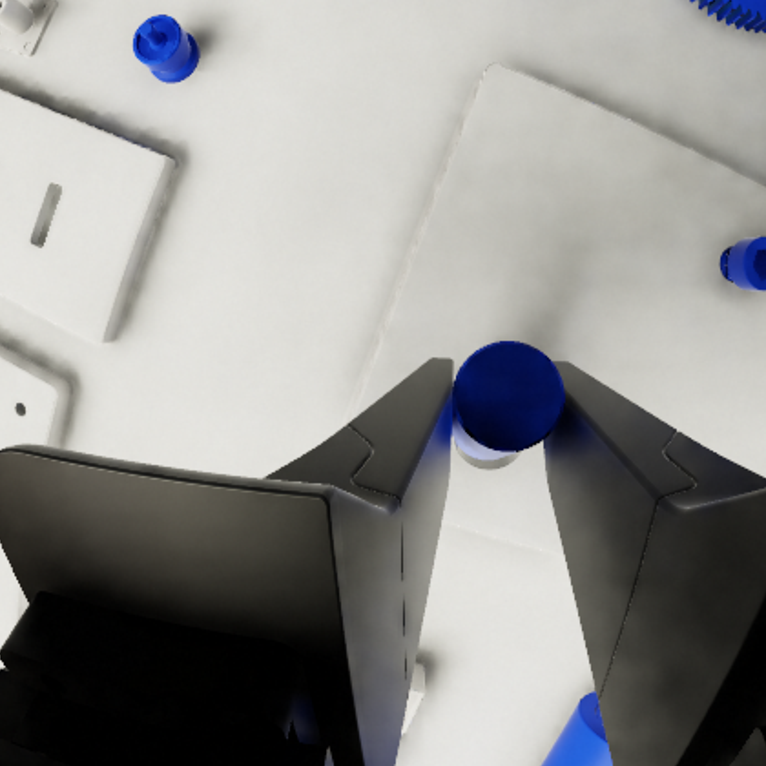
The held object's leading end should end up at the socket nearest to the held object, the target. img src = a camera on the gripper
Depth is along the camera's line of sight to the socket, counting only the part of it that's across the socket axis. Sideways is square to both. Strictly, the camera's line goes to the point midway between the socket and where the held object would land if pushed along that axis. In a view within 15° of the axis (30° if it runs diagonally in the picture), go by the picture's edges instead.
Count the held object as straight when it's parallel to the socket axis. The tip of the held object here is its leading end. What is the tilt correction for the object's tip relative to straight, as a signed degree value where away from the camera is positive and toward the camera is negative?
-18°
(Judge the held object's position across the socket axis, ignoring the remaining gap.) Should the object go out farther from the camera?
Yes
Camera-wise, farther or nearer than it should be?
Nearer
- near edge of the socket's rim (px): (473, 403)
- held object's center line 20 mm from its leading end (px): (494, 414)
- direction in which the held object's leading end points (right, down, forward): [-0.04, 0.34, 0.94]
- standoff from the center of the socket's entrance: 7 mm
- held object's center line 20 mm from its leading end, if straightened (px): (502, 448)
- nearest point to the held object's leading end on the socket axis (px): (496, 442)
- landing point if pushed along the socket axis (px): (483, 416)
